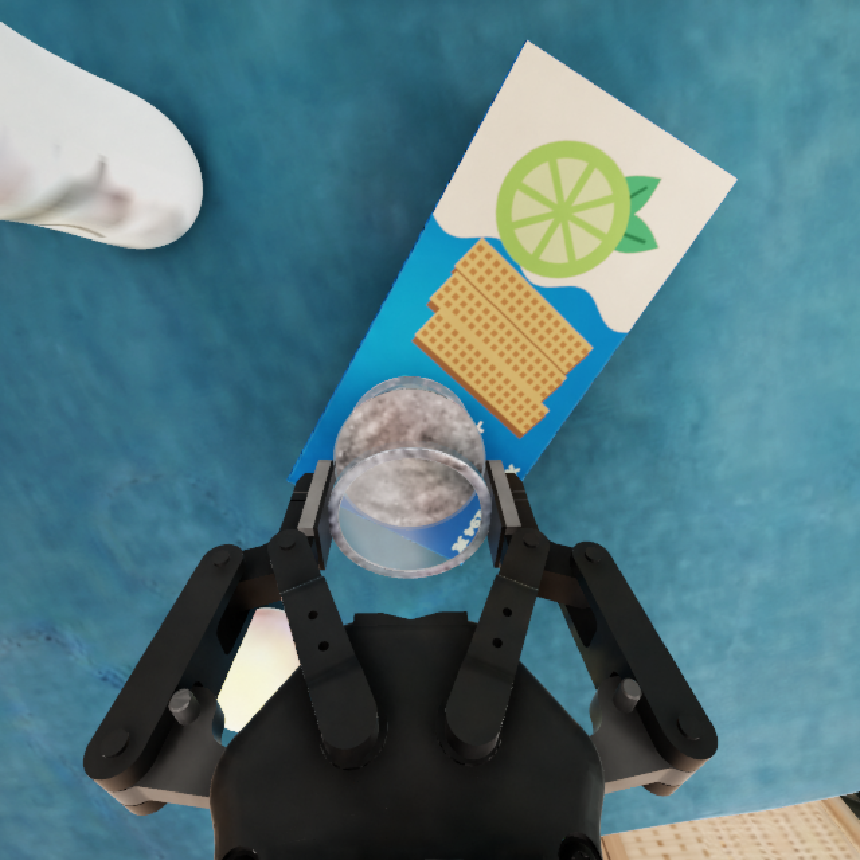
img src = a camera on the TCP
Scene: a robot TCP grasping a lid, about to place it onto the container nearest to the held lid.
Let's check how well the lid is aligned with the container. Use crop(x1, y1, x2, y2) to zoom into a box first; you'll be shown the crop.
crop(210, 330, 550, 670)
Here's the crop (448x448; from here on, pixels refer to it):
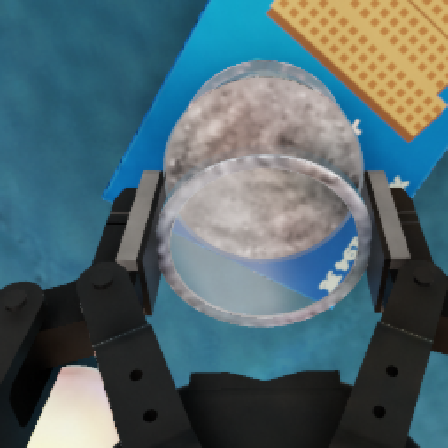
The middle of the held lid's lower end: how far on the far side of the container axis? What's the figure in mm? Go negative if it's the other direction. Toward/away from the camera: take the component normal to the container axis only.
16.1
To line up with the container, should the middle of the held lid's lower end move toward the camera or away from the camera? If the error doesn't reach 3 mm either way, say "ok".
toward
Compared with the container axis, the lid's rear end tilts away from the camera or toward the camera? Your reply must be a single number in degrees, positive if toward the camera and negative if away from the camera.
-11
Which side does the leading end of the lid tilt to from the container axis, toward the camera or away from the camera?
toward
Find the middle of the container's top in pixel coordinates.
(264, 172)
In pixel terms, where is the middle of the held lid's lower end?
(264, 235)
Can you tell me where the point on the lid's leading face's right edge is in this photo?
(368, 233)
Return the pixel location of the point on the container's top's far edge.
(263, 261)
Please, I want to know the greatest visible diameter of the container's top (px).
201 px
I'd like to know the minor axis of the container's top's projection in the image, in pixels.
186 px
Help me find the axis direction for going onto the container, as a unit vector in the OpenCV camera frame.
[-0.04, -0.31, 0.95]
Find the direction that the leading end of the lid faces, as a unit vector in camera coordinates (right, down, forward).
[-0.06, -0.48, 0.88]
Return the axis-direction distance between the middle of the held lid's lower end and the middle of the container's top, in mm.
8.0 mm
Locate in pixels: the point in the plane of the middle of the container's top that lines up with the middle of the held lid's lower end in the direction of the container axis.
(264, 222)
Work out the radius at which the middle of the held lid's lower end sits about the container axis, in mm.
16.1 mm
